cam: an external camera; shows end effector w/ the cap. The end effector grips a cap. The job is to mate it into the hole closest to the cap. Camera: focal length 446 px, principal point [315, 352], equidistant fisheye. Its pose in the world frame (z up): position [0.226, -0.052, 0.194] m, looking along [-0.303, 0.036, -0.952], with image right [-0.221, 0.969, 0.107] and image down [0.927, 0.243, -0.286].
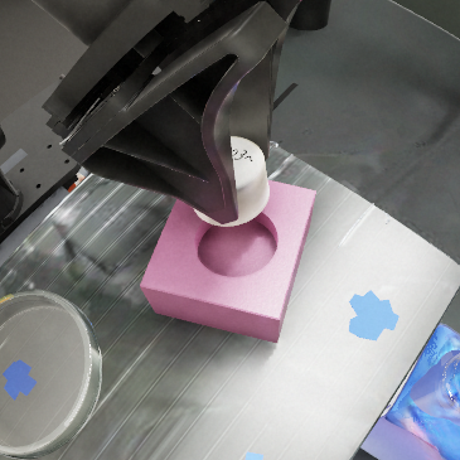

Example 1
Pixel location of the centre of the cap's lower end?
[230, 195]
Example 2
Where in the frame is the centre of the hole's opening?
[236, 239]
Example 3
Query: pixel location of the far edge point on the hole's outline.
[232, 205]
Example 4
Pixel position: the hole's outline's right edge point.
[277, 235]
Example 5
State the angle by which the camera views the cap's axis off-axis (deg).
39°
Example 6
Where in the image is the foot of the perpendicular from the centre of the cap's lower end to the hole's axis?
[235, 232]
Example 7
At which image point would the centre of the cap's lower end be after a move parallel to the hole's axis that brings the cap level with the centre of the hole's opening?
[231, 202]
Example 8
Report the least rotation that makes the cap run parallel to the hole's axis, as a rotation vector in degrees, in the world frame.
[-5, 0, 0]
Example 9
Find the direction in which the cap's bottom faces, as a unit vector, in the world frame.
[0.01, 0.08, -1.00]
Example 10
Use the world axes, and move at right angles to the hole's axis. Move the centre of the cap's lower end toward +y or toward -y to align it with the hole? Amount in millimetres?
+y, 9.5 mm
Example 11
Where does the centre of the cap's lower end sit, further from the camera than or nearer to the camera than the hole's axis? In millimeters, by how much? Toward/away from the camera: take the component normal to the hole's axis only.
further, 23.6 mm
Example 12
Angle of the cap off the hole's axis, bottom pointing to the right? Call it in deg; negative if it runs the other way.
4
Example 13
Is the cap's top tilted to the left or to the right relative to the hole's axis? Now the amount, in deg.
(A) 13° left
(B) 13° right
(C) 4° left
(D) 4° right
C
